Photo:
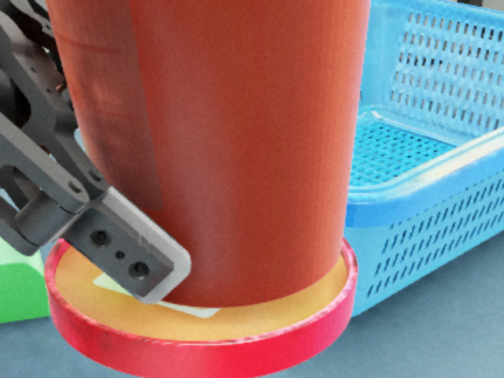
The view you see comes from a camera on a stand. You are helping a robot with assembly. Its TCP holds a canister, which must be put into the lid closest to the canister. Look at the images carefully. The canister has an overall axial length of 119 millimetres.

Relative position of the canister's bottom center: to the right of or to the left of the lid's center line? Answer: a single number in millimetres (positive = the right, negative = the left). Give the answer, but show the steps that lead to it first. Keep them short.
Bottom at x=227, y=251, lid at x=200, y=258
Gap along the axis ≈ 3.2 mm
Pushed straight in, it lands at x=227, y=259
Its miss has a component of 26.8 px to the right
Scale that way ≈ 2.69 px/mm
Offset = 26.8 / 2.69 = 10.0 mm
So: 10.0
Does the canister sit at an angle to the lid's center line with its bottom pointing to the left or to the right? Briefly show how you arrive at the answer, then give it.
Bottom at x=227, y=251
50 mm back along its center line: x=218, y=124
If it were straight, that would be at x=227, y=124
The difference has a component of 9.2 px to the left
At about 2.89 px/mm, that's 9.2 / 2.89 = 3.2 mm
Its rear end leans asin(3.2 / 50) = 4° that way, so its bottom points to the right
So: right
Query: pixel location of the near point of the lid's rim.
x=199, y=340
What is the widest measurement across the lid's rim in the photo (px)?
298
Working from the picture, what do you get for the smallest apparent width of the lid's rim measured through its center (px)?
145
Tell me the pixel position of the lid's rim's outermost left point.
x=52, y=260
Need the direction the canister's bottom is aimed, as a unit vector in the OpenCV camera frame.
[0.08, 0.88, 0.47]
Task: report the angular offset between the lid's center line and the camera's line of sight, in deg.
61
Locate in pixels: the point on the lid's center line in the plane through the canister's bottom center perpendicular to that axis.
x=200, y=251
